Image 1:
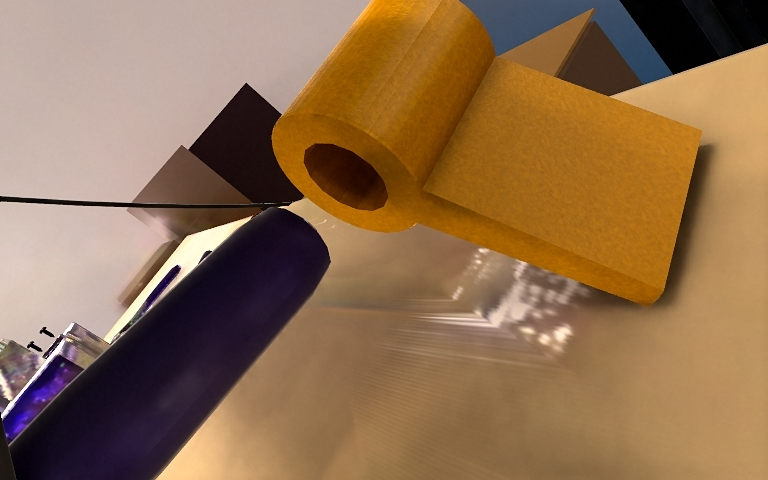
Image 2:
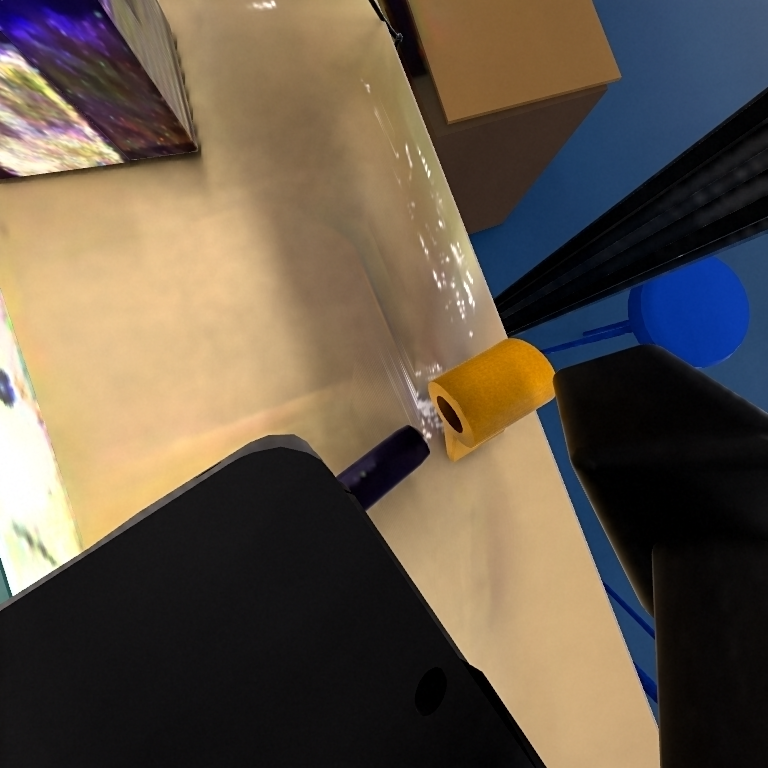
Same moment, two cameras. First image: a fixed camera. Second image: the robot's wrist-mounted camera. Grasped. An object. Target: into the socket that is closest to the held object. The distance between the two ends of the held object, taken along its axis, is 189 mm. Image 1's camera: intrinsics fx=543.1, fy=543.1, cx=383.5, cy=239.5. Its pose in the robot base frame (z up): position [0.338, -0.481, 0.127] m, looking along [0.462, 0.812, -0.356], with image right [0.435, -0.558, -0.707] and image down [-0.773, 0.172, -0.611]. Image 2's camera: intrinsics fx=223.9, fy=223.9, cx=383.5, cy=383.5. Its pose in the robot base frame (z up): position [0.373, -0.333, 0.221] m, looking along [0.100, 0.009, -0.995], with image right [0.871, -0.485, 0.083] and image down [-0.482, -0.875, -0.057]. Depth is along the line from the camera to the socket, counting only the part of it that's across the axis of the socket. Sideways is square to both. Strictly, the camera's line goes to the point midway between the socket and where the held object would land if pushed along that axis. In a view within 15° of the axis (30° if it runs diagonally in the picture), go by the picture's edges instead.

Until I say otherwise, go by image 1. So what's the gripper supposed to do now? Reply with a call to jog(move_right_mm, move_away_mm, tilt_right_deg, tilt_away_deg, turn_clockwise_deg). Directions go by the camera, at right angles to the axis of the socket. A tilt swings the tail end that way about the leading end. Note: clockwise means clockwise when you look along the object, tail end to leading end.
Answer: jog(1.6, 3.1, 8, 7, 0)
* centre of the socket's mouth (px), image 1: (345, 178)
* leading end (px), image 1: (301, 234)
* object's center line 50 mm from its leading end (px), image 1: (135, 411)
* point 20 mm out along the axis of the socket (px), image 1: (306, 239)
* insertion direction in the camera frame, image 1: [0.43, -0.77, 0.46]
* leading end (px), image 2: (421, 437)
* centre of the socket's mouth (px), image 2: (448, 414)
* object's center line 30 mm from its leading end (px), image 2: (377, 471)
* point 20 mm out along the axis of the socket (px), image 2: (419, 431)
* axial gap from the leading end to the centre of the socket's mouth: 20.9 mm
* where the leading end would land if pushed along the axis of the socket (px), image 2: (452, 418)
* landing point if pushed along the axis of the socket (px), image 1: (343, 170)
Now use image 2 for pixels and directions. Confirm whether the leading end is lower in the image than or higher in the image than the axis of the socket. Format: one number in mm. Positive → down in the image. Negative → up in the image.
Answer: +3.1
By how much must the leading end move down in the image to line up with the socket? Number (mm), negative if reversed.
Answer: -3.1
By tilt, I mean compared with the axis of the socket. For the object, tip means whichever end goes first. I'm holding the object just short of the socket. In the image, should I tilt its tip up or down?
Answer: Down
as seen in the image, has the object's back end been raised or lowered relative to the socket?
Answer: it's been lowered.
